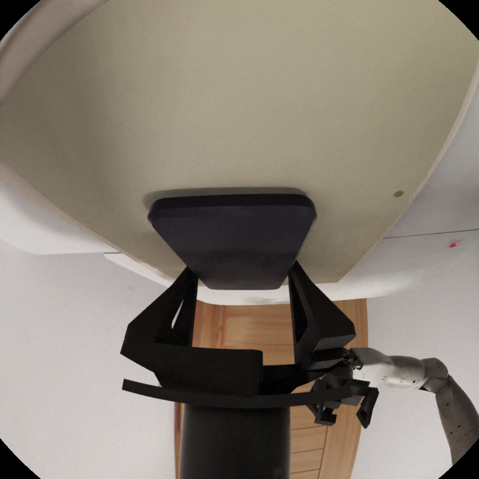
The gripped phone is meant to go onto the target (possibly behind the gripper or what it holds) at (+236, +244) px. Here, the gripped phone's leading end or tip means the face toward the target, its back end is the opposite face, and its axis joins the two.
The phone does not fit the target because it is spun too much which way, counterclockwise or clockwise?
clockwise
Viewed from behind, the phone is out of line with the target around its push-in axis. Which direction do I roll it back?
Counterclockwise
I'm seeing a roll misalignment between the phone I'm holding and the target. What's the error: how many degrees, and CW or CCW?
8° CW
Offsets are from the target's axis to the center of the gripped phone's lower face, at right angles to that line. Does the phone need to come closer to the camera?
Yes.
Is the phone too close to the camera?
No.
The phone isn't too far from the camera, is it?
Yes, it is.
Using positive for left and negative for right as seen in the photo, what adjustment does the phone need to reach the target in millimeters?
+2.0 mm
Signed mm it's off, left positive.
-2.0 mm
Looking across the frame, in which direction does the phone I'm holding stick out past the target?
To the right.
